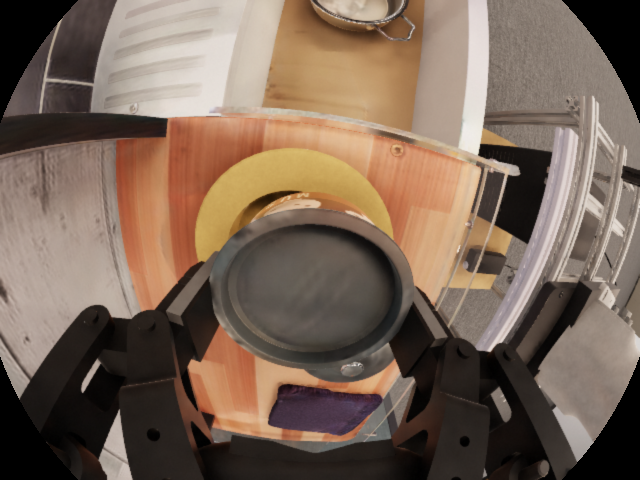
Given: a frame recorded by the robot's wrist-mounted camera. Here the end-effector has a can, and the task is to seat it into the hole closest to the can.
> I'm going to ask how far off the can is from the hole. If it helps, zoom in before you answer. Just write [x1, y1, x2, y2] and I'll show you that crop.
[210, 100, 520, 410]
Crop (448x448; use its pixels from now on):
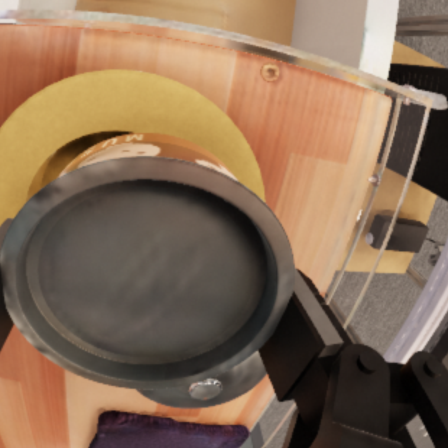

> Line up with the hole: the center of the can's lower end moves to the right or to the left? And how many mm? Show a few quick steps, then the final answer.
Leading end at (146, 234), hole at (117, 226)
Gap along the axis ≈ 14.8 mm
Pushed straight in, it lands at (146, 214)
Its miss has a component of 28.3 px to the right
Scale that way ≈ 2.97 px/mm
Offset = 28.3 / 2.97 = 9.5 mm
Answer: 9.5 mm left

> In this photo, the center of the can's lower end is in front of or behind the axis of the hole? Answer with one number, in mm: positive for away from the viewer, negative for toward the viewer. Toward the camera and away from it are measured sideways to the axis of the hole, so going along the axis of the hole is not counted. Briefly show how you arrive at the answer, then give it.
Leading end at (146, 234), hole at (117, 226)
Gap along the axis ≈ 14.8 mm
Pushed straight in, it lands at (146, 214)
Its miss has a component of 15.7 px toward the viewer
Scale that way ≈ 2.68 px/mm
Offset = 15.7 / 2.68 = 5.9 mm
Answer: -5.9

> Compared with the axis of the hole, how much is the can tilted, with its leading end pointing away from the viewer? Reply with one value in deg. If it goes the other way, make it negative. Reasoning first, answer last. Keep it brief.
If it were straight, the can would be seen about 28° from end-on
It's seen about 31° from end-on
Its tail end leans 31 - 28 = 3° away from the viewer, so its leading end points toward the viewer
Answer: -3

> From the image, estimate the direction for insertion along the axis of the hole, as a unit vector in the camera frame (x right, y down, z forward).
[-0.03, -0.38, 0.93]

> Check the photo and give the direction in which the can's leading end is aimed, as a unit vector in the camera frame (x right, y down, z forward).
[-0.02, -0.42, 0.91]

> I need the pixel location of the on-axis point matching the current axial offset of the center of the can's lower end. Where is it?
(113, 248)
